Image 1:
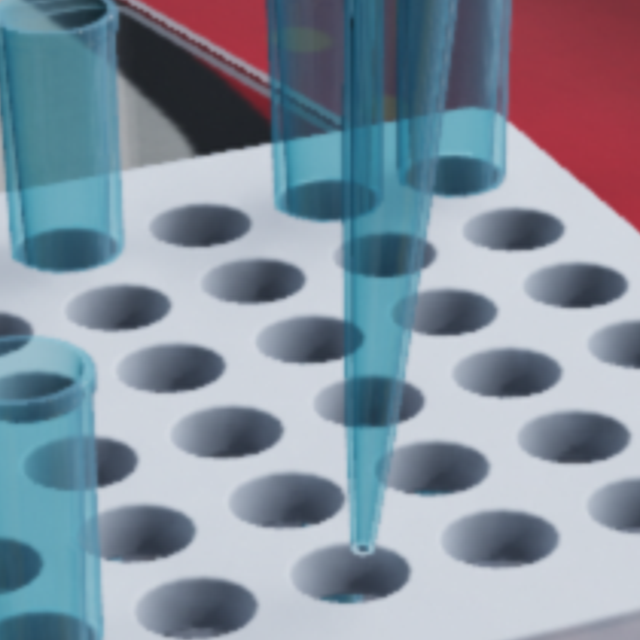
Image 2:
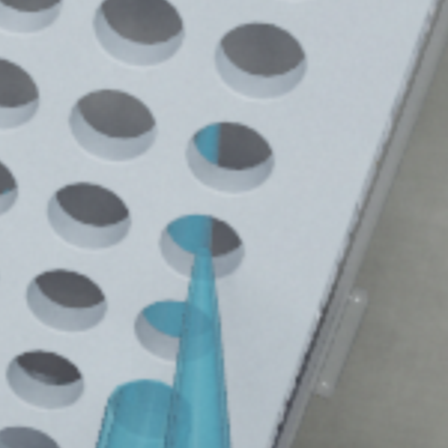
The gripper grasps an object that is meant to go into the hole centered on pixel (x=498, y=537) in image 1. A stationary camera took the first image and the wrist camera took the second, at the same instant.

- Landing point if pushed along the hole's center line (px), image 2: [205, 242]
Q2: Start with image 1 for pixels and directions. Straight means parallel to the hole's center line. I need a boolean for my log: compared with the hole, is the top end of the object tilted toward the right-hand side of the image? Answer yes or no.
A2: yes
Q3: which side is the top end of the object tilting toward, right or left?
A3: right
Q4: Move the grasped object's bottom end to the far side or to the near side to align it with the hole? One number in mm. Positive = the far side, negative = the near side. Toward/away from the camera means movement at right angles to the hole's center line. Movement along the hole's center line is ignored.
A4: 4.1
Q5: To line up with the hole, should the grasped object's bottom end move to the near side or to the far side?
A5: Far side
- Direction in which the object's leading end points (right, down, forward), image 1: [-0.07, 0.83, 0.55]
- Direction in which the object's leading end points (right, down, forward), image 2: [0.07, -0.57, 0.82]
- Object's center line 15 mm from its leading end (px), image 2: [200, 365]
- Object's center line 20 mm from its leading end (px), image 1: [381, 277]
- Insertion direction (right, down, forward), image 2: [0.18, -0.57, 0.80]
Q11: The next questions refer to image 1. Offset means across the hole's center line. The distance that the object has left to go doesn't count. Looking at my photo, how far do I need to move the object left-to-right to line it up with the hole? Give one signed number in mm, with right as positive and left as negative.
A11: +8.7 mm
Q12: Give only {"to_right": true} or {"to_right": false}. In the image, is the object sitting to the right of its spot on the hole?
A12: {"to_right": false}
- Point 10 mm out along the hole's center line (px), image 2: [215, 229]
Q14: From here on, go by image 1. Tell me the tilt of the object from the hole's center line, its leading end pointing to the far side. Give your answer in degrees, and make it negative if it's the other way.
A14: 5
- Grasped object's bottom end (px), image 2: [203, 253]
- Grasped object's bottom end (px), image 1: [362, 548]
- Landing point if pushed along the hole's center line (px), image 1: [363, 570]
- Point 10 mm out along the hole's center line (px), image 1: [498, 400]
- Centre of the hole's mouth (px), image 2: [229, 159]
